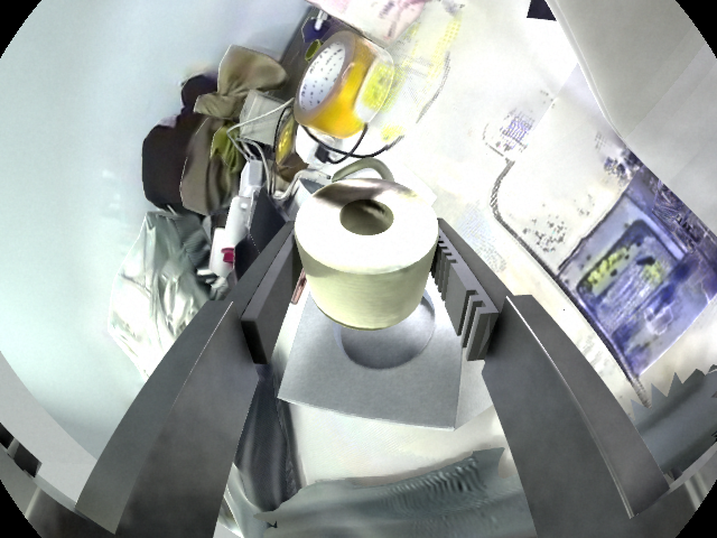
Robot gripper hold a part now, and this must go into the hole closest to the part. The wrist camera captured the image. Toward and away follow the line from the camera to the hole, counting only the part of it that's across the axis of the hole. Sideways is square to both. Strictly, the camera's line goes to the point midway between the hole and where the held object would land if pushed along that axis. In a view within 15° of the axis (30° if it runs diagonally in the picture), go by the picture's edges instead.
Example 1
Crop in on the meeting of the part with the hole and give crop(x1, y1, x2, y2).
crop(290, 160, 550, 420)
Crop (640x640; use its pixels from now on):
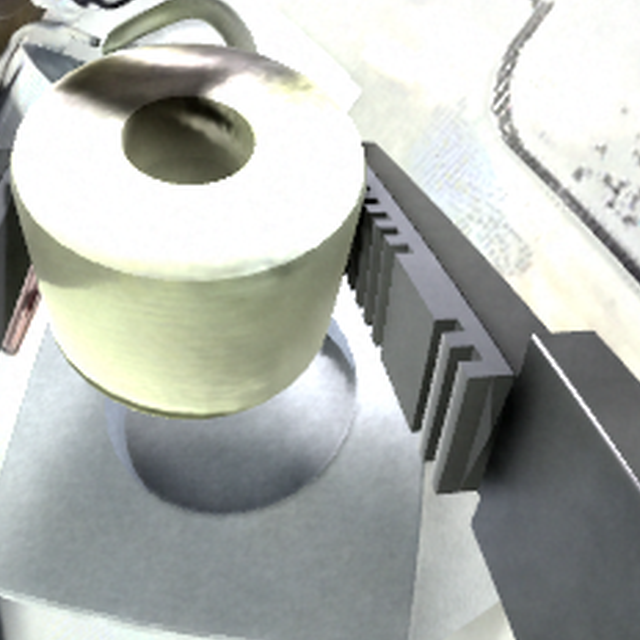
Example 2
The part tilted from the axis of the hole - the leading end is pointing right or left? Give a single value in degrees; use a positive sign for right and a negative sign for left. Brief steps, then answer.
Leading end at (189, 293)
30 mm back along its center line: (188, 137)
If it were straight, that would be at (121, 155)
The difference has a component of 68.8 px right
At about 8.69 px/mm, that's 68.8 / 8.69 = 7.9 mm
Its tail end leans asin(7.9 / 30) = 15° that way, so its leading end points left
Answer: -15
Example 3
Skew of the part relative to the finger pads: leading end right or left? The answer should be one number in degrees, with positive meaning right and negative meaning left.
0
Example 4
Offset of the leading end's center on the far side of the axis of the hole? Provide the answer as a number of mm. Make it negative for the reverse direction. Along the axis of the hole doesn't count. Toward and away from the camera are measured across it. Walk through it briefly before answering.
Leading end at (189, 293), hole at (226, 387)
Gap along the axis ≈ 26.8 mm
Pushed straight in, it lands at (228, 372)
Its miss has a component of 12.4 px away from the camera
Scale that way ≈ 4.94 px/mm
Offset = 12.4 / 4.94 = 2.5 mm
Answer: 2.5
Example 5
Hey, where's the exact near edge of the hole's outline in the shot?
(283, 499)
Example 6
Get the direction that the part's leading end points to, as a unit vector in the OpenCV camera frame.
[0.02, 0.63, 0.78]
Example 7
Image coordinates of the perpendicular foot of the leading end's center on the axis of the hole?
(186, 310)
